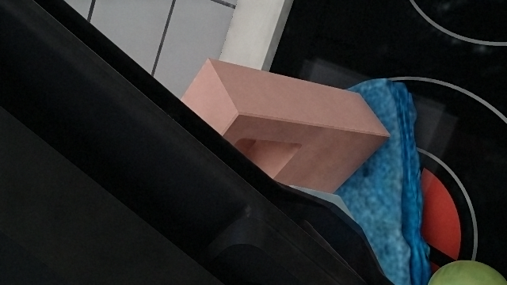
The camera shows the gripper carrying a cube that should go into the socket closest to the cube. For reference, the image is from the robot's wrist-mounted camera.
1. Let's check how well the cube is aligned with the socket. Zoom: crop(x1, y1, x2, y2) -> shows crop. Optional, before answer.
crop(120, 5, 400, 285)
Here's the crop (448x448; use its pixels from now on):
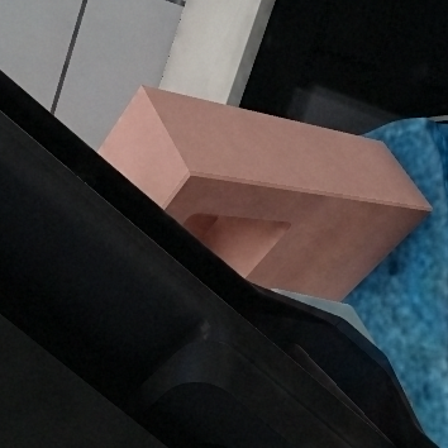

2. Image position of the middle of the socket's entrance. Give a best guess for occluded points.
(206, 265)

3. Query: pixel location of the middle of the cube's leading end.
(270, 334)

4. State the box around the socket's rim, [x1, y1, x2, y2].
[116, 211, 294, 309]

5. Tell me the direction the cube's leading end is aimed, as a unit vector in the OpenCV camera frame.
[-0.37, -0.71, 0.60]

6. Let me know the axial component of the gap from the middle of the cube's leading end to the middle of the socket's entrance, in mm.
14.3 mm

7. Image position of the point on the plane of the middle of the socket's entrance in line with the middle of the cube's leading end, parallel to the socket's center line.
(238, 274)

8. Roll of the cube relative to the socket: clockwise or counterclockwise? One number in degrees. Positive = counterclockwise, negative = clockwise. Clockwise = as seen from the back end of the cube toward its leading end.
-6

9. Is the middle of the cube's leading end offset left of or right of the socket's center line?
right

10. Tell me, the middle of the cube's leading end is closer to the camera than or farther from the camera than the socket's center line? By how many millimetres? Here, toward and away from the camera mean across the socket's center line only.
farther, 9.2 mm

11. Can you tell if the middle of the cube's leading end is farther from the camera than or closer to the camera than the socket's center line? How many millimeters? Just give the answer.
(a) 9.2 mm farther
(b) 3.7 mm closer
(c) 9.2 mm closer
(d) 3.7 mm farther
a

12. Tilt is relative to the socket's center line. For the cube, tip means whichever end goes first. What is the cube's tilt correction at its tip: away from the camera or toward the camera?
The tip needs 5° toward the camera.

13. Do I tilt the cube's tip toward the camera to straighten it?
Yes.

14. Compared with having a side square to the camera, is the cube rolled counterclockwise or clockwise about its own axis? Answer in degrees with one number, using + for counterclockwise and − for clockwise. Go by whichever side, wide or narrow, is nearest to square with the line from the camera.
32

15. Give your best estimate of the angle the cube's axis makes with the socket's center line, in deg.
5 degrees
